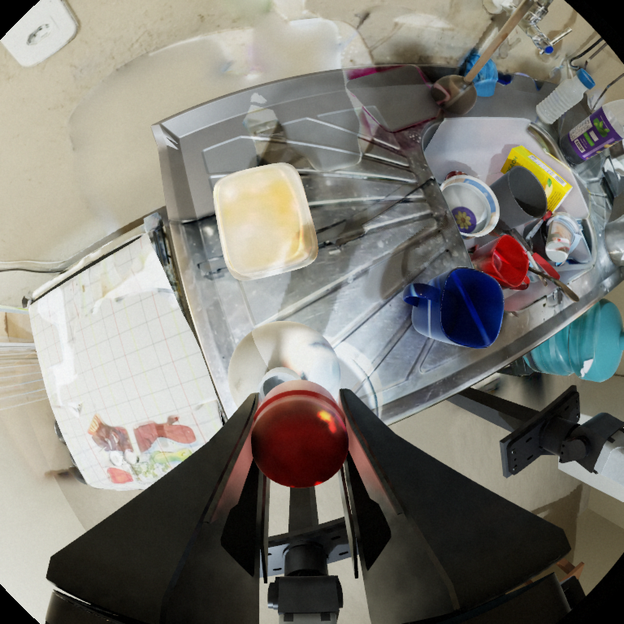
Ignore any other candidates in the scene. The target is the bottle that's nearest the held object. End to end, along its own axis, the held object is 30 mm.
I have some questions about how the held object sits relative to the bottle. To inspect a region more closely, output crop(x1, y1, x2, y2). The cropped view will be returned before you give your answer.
crop(230, 350, 390, 510)
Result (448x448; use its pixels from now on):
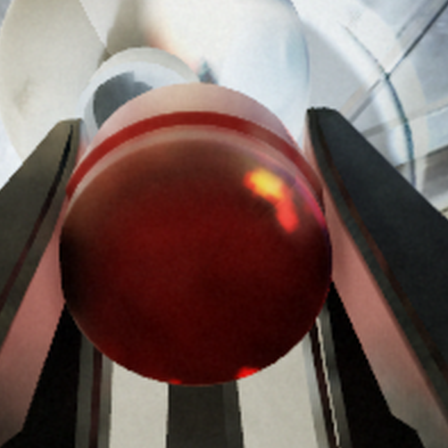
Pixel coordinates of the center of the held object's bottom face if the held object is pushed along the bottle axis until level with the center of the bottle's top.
(193, 124)
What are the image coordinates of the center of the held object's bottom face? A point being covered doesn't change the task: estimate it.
(194, 189)
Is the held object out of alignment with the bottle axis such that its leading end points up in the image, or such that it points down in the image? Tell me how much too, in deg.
3° down
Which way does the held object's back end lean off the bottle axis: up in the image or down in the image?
Up
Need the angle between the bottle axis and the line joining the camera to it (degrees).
15
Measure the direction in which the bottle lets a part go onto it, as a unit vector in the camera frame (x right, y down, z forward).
[-0.05, 0.04, 1.00]
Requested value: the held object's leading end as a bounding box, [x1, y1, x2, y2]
[83, 81, 305, 290]
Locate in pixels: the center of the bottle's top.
(140, 126)
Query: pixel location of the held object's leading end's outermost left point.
(83, 188)
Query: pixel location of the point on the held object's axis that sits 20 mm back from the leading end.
(195, 241)
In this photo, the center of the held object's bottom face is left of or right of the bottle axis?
Right
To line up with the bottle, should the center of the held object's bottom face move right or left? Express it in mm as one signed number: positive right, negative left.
-9
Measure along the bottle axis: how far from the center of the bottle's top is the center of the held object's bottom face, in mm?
Can't tell exactly when looking along the axis: probably 23 to 38 mm. A look from the side would help.
